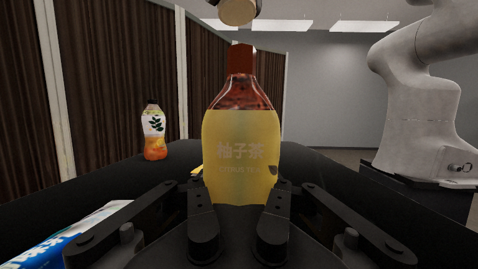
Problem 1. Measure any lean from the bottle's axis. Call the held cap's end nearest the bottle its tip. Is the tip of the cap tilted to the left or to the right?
The tip is tilted to the right.

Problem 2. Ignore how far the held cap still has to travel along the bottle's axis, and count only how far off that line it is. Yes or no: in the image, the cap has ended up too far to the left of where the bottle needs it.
Yes

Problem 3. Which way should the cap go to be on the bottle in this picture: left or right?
right

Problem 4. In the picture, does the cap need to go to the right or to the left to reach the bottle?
It needs to go to the right.
